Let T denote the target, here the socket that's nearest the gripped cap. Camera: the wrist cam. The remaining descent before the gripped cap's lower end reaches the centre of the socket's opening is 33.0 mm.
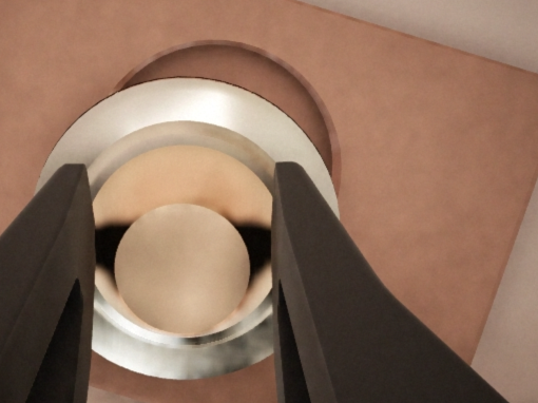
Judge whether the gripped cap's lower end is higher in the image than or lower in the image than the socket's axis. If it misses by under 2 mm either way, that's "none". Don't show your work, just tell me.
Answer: Lower

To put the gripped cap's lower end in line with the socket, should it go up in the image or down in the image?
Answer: Up

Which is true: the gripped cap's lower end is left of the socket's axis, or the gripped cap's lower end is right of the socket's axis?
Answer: Left

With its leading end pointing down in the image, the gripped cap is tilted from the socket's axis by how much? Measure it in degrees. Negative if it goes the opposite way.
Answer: -6.4

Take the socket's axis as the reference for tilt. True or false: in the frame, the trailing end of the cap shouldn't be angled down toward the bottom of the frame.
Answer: True
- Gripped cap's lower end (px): [185, 231]
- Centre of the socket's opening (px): [213, 170]
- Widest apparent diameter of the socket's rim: 256 px
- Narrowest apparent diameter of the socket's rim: 254 px
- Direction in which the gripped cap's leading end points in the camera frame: [0.02, -0.26, 0.97]
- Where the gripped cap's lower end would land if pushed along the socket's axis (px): [189, 207]
